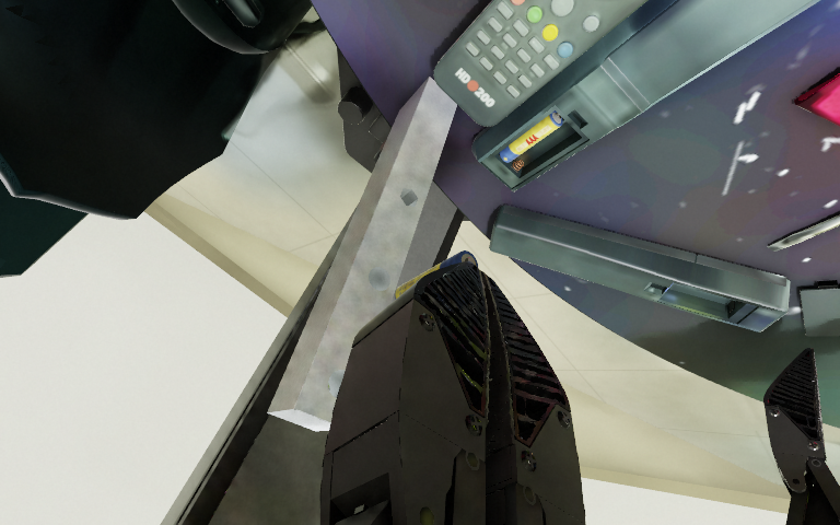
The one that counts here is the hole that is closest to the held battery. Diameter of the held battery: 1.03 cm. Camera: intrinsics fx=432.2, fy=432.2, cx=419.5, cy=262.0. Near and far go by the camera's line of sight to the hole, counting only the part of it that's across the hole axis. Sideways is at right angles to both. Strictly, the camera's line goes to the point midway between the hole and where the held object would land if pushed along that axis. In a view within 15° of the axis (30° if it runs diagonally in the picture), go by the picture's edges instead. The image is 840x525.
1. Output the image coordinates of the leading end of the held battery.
[403, 297]
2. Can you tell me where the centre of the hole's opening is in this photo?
[379, 278]
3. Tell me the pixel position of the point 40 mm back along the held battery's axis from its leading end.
[463, 265]
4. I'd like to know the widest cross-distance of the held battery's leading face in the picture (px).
23 px
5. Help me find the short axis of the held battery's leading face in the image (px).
18 px
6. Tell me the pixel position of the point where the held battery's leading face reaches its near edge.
[395, 301]
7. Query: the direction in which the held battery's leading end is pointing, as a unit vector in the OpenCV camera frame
[-0.59, 0.36, 0.72]
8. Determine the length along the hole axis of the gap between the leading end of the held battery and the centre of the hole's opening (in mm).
12 mm
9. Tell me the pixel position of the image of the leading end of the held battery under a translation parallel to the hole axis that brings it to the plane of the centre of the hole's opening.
[389, 303]
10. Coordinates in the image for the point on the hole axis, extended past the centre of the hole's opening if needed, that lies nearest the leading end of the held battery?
[392, 271]
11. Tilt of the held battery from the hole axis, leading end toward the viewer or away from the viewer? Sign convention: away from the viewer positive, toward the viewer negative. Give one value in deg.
-4.7
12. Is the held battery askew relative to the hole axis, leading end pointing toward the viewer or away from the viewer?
Toward
